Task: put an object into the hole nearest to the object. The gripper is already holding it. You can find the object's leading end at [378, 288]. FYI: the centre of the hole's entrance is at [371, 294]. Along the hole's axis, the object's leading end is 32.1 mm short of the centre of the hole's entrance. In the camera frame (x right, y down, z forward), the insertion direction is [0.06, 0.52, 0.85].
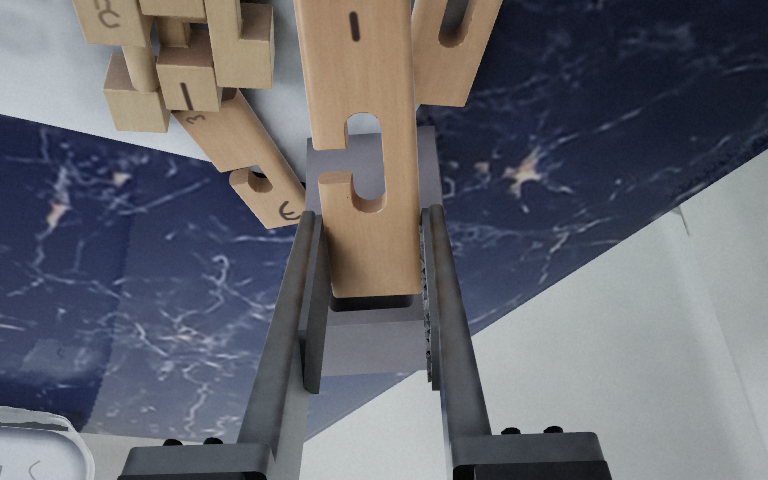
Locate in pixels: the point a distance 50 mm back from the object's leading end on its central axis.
[365, 143]

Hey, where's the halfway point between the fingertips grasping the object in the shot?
[374, 241]

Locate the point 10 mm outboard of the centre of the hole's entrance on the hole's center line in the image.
[368, 282]

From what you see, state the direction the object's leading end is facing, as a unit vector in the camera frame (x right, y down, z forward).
[0.07, 0.86, 0.51]

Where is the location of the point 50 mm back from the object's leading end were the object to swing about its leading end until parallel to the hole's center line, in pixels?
[365, 198]

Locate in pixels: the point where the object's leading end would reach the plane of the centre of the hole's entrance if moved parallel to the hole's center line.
[384, 329]

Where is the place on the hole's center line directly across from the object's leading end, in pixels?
[363, 251]

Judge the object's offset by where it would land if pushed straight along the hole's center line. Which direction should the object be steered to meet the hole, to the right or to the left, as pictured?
It should be steered to the left.

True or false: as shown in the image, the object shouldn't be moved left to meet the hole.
False

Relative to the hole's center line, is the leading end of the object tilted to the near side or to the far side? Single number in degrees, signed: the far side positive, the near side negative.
-28

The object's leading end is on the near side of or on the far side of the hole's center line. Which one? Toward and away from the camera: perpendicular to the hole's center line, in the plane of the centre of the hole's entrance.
Near side

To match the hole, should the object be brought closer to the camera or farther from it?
Farther
